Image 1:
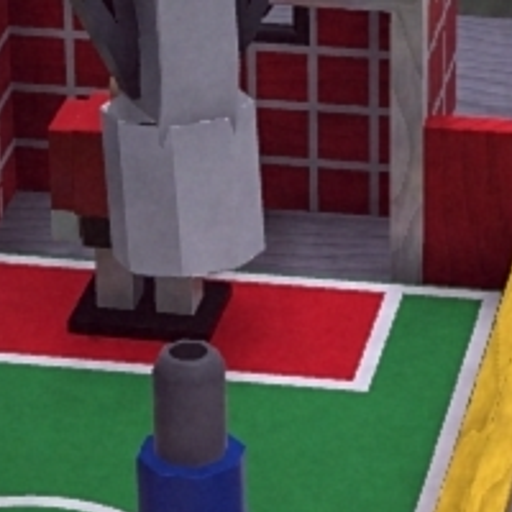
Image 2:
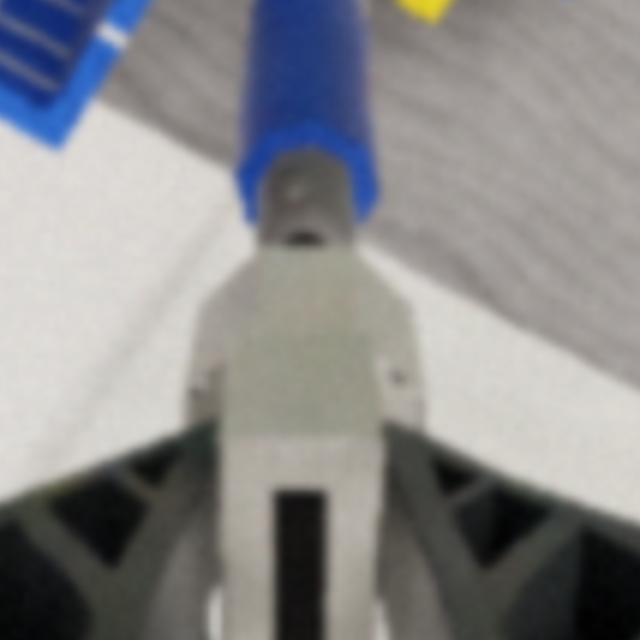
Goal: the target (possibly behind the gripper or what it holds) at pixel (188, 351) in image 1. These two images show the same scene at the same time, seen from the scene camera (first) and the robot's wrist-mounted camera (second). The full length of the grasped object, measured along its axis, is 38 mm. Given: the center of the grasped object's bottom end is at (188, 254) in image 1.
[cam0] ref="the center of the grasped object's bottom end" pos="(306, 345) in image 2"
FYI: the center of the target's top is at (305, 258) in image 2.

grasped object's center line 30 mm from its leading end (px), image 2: (301, 533)
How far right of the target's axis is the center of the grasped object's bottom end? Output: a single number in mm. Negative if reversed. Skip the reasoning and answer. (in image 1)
0.3
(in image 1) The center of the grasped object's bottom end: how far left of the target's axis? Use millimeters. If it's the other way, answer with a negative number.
-0.3
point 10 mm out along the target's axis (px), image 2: (304, 319)
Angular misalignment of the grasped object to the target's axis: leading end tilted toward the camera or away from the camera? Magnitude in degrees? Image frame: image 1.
toward, 8°
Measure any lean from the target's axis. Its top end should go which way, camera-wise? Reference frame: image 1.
Toward the camera.
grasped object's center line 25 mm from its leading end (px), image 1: (172, 41)
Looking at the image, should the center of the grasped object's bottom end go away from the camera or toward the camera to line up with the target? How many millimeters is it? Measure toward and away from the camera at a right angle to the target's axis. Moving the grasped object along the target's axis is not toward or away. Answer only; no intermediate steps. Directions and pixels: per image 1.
away, 0.6 mm
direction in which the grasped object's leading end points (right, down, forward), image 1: [0.06, 0.93, 0.35]
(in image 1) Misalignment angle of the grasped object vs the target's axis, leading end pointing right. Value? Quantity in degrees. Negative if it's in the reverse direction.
3
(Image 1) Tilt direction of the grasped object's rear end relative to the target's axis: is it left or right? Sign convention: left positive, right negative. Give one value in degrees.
3
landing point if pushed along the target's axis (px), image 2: (307, 265)
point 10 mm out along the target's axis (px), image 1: (186, 273)
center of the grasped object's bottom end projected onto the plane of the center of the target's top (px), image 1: (191, 353)
